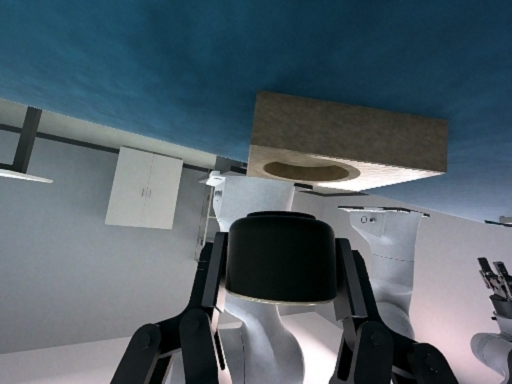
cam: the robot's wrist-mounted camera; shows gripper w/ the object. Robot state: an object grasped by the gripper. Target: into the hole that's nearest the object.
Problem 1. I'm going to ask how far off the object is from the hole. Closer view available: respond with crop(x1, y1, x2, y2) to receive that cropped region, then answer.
crop(180, 30, 480, 330)
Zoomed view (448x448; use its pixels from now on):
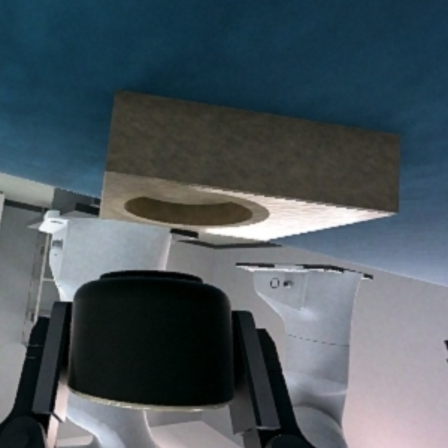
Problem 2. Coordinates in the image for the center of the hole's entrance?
(185, 213)
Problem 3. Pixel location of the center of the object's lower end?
(150, 279)
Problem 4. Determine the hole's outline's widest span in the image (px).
130
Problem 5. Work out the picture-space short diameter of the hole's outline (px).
30
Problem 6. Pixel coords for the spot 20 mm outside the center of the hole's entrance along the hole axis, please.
(181, 252)
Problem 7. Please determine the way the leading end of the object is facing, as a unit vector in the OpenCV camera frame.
[0.05, -0.96, 0.27]
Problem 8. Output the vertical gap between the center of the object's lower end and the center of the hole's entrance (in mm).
35.0
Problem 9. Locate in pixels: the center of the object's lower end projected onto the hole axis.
(178, 283)
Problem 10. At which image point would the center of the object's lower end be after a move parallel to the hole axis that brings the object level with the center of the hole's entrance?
(159, 193)
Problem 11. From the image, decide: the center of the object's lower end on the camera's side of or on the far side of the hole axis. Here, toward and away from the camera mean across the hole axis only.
camera's side
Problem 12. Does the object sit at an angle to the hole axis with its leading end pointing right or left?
left
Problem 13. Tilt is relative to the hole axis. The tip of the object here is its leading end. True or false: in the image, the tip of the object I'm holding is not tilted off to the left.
False
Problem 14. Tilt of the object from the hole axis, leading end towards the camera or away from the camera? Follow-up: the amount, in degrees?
8° away
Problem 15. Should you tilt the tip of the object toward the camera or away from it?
toward
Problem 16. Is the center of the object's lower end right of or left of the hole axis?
left
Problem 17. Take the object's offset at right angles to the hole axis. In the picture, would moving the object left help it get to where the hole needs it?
No
